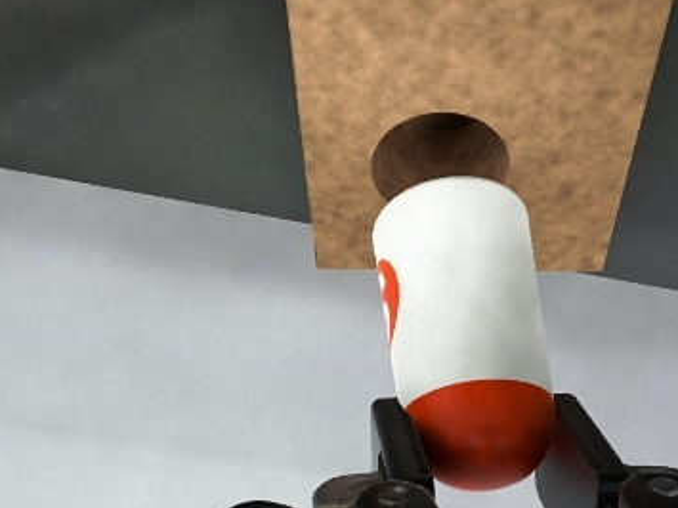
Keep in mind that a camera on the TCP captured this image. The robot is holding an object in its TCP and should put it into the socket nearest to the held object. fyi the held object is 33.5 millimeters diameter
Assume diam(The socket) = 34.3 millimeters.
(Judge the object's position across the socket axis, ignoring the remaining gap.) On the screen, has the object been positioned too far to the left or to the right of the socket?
It has been positioned too far to the right.
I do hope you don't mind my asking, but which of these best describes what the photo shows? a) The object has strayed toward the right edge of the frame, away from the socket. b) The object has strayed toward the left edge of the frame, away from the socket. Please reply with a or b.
a
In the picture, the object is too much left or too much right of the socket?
Too much right
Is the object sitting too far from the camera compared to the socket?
No
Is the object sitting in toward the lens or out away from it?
in
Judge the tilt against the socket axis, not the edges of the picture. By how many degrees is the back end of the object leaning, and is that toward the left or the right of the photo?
6°, toward the right.
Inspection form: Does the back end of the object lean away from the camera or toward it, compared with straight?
The back end leans 9° away from the camera.
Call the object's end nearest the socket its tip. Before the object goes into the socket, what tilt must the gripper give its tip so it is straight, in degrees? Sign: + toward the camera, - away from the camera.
-9°
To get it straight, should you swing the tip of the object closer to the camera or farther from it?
farther
